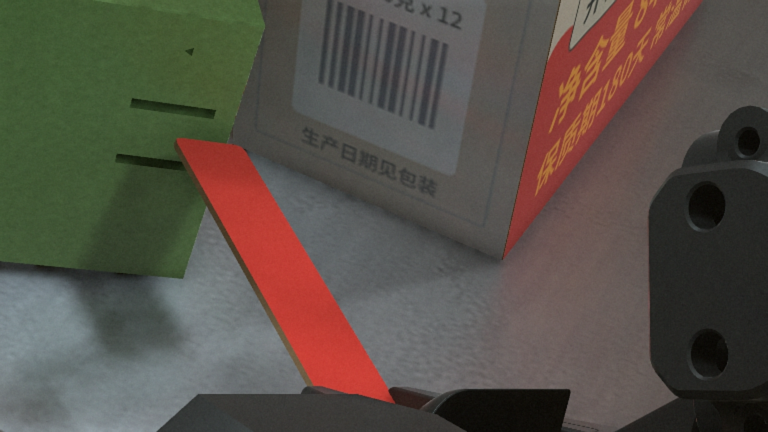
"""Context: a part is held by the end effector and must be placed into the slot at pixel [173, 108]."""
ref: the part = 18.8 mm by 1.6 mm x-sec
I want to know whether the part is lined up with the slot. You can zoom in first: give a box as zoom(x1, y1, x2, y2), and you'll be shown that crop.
zoom(90, 30, 440, 380)
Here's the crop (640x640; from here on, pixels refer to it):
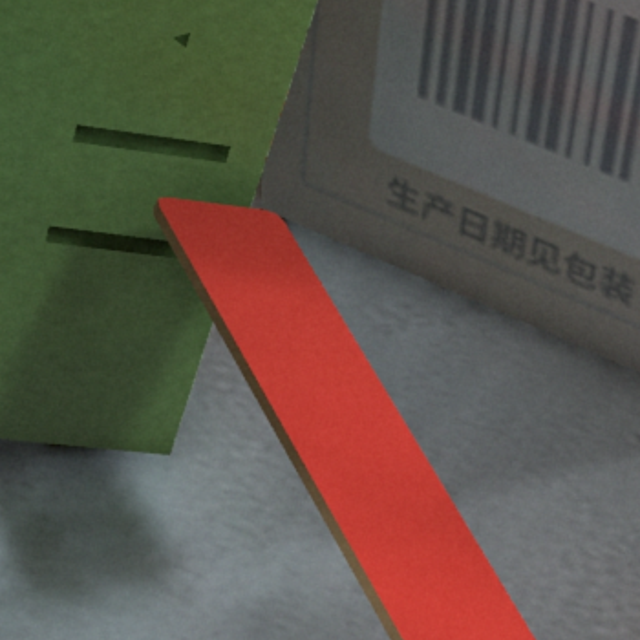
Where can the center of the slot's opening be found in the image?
(152,144)
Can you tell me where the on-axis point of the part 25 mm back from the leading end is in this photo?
(291,341)
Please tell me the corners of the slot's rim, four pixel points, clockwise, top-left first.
(76,124), (230,146), (225,162), (72,141)
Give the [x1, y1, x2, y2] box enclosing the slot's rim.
[72, 124, 230, 162]
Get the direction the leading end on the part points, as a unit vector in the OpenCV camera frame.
[-0.44, -0.67, 0.60]
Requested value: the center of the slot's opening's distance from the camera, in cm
35.5 cm
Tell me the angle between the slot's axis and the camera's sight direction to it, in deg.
36°
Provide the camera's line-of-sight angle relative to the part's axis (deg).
48°
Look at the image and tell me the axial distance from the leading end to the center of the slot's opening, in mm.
7.7 mm
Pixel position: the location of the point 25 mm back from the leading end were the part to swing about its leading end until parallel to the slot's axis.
(241,335)
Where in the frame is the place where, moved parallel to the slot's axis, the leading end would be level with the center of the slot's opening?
(206,172)
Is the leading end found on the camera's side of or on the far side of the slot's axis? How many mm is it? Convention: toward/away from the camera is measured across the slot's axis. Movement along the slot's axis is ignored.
far side, 6.0 mm
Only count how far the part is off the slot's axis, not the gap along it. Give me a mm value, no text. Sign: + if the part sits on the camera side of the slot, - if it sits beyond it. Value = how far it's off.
-6.0
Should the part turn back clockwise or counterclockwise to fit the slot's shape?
counterclockwise
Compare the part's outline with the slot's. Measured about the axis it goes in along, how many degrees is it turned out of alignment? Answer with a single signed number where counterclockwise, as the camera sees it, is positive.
-11 degrees
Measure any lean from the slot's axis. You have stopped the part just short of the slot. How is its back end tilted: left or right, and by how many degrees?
Right, 13°
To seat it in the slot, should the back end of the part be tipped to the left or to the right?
left
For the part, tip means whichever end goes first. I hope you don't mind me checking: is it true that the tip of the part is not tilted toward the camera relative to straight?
No
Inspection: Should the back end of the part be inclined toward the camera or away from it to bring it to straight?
The back end should be inclined 8° toward the camera.
